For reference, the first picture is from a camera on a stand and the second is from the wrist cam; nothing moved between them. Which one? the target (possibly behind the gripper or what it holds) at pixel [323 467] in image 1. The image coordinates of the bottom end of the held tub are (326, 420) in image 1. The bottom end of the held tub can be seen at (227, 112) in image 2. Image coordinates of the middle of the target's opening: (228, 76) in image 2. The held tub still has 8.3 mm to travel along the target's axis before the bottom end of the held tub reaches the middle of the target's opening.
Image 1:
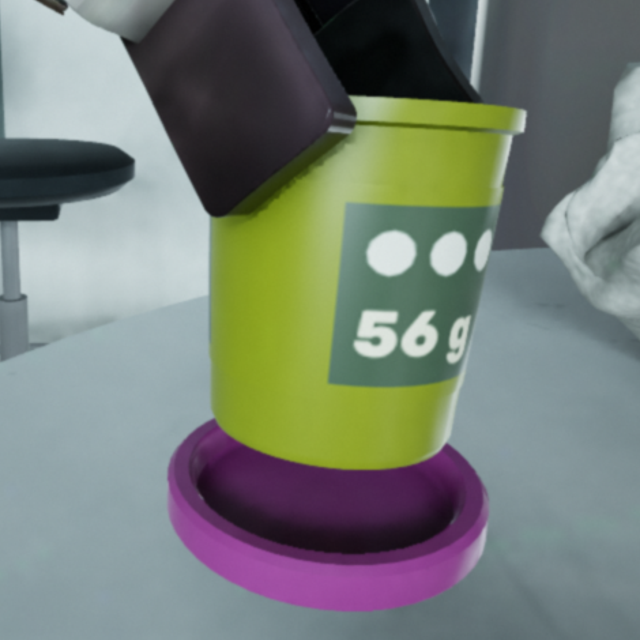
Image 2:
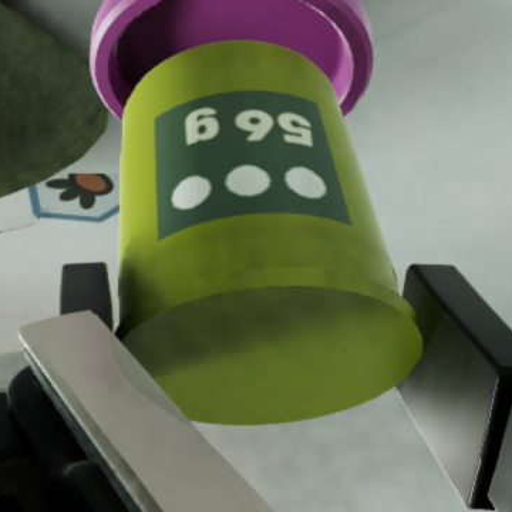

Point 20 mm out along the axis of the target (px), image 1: (329, 351)
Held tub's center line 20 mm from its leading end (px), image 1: (336, 297)
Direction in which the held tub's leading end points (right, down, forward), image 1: [-0.05, 0.99, 0.15]
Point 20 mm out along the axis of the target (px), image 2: (223, 167)
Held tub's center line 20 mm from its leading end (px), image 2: (236, 206)
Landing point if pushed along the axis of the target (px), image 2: (229, 76)
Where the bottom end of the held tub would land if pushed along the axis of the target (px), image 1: (323, 467)

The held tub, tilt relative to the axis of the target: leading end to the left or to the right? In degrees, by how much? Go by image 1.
Left, 1.4 degrees

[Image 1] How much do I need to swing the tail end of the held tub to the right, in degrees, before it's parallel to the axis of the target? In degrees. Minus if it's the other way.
-1.4

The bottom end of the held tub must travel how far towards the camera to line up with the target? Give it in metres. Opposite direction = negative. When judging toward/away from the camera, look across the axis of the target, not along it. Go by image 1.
0.0002

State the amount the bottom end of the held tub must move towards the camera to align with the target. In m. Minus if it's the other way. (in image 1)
0.0002

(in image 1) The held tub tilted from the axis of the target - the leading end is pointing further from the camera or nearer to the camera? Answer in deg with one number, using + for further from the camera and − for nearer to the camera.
-6.1

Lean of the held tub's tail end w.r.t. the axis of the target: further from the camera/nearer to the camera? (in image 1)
Further
